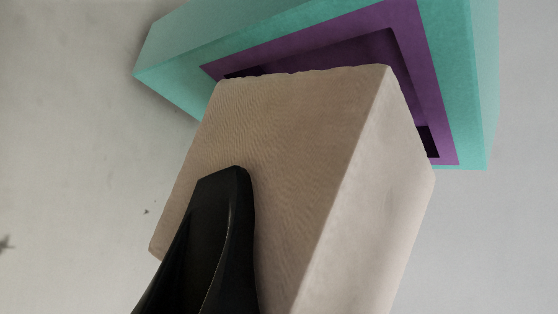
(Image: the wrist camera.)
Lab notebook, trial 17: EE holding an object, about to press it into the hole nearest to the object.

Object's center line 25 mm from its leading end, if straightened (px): (319, 180)

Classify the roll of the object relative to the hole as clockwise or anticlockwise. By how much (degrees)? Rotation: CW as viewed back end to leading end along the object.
1° clockwise
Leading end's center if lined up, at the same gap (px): (331, 135)

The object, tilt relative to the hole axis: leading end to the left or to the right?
Right

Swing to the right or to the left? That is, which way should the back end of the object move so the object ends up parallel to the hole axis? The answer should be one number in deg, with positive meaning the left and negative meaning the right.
-4
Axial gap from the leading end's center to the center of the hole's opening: 9.4 mm
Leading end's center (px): (334, 130)
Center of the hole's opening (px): (336, 118)
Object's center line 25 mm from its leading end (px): (315, 180)
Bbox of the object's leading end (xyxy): [217, 57, 438, 177]
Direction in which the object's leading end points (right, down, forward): [0.36, -0.93, 0.07]
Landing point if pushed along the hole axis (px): (339, 112)

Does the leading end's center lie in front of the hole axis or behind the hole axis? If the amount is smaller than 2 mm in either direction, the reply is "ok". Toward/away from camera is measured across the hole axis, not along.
In front

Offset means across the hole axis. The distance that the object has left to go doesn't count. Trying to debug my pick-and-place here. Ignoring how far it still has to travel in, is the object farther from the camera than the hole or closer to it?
Closer

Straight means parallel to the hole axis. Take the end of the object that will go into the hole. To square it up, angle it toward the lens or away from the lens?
Away from the lens

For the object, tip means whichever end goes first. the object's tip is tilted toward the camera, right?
yes
